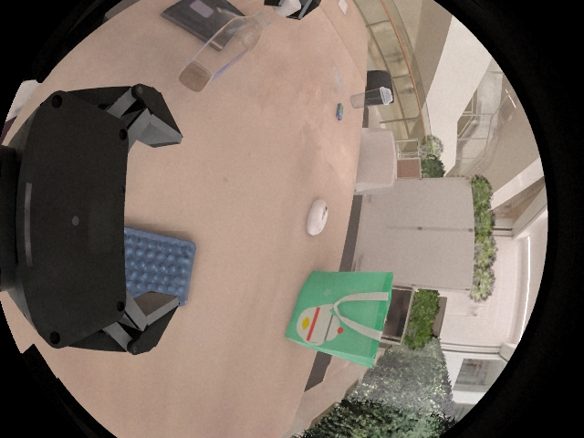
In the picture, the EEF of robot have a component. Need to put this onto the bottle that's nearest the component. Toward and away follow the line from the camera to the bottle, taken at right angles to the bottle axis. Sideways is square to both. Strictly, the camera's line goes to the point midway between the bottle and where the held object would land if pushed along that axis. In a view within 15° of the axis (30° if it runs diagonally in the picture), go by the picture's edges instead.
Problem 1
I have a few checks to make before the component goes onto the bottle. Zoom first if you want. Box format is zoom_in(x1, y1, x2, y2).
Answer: zoom_in(220, 0, 320, 100)
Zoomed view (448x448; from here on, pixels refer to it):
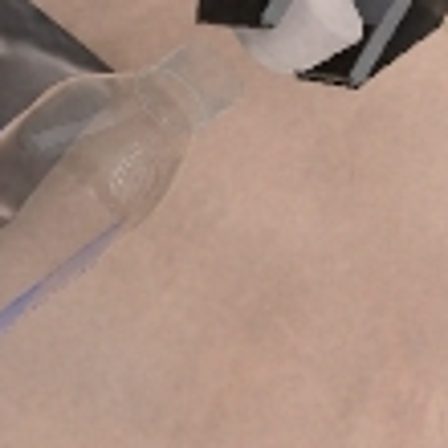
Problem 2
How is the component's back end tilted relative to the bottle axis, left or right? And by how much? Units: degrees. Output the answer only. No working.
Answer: 0°
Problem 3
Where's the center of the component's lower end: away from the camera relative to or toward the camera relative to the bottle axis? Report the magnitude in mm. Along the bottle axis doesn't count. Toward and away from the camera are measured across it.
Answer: Unclear from this view: probably between 7 mm toward and 6 mm away. A closer look or another angle would help.
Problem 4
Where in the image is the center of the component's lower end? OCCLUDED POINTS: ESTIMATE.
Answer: [261, 37]
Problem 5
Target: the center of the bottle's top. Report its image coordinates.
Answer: [209, 74]
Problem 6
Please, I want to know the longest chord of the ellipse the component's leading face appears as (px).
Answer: 92 px
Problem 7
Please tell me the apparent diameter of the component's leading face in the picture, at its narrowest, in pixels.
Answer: 39 px
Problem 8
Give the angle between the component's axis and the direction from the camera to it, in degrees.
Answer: 66°
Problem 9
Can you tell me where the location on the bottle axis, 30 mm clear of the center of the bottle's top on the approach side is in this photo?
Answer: [287, 26]
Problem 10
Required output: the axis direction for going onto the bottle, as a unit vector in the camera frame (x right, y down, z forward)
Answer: [-0.78, -0.02, 0.62]
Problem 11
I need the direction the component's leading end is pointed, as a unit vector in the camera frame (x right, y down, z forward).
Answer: [-0.78, -0.03, 0.62]
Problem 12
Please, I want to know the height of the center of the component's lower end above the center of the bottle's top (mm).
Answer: 23 mm
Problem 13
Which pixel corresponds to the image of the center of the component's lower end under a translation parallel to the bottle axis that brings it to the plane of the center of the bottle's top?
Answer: [202, 74]
